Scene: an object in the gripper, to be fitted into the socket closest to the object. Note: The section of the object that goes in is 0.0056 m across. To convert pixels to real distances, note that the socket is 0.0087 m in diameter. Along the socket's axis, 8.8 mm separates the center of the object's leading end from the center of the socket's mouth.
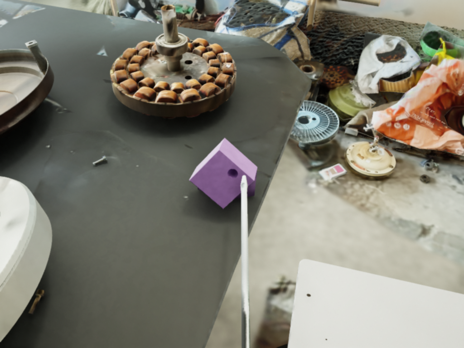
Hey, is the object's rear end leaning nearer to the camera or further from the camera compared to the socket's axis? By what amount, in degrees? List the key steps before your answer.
Leading end at (244, 176)
50 mm back along its center line: (244, 221)
If it were straight, that would be at (234, 208)
The difference has a component of 10.2 px further from the camera
At about 1.23 px/mm, that's 10.2 / 1.23 = 8.3 mm
Its rear end leans asin(8.3 / 50) = 10° that way, so its leading end points nearer to the camera
Answer: further, 10 degrees
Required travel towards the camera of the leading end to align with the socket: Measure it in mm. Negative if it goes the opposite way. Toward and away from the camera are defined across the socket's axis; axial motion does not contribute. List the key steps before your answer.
Leading end at (244, 176), socket at (232, 173)
Gap along the axis ≈ 8.8 mm
Pushed straight in, it lands at (245, 171)
Its miss has a component of 5.4 px nearer to the camera
Scale that way ≈ 1.09 px/mm
Offset = 5.4 / 1.09 = 5.0 mm
Answer: -5.0
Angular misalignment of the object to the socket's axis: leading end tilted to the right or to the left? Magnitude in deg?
left, 11 degrees
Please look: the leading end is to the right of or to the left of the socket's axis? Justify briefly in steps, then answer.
Leading end at (244, 176), socket at (232, 173)
Gap along the axis ≈ 8.8 mm
Pushed straight in, it lands at (245, 171)
Its miss has a component of 11.6 px to the right
Scale that way ≈ 1.22 px/mm
Offset = 11.6 / 1.22 = 9.5 mm
Answer: right
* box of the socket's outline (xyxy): [227, 168, 237, 178]
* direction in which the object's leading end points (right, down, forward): [0.02, -0.61, 0.79]
